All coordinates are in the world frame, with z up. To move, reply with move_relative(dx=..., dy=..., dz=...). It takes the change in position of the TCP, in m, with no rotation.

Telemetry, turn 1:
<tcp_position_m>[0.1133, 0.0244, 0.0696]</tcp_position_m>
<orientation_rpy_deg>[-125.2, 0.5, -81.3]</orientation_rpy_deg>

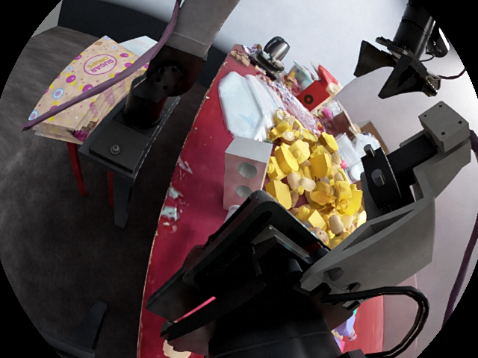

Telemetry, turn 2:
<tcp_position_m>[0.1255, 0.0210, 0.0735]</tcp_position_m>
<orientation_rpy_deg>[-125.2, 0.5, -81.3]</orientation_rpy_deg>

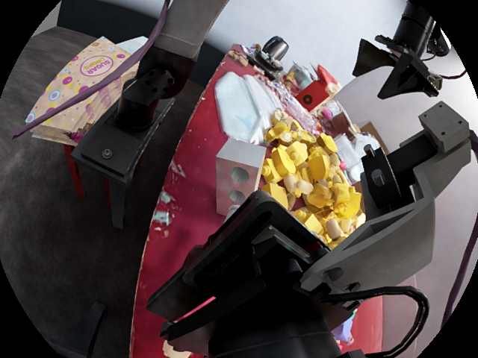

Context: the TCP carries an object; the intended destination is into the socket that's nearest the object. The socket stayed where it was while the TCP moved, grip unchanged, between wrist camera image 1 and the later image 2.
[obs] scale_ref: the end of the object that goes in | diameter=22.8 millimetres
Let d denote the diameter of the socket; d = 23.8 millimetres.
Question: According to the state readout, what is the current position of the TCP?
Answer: [0.1255, 0.0210, 0.0735]
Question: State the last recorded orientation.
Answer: [-125.2, 0.5, -81.3]
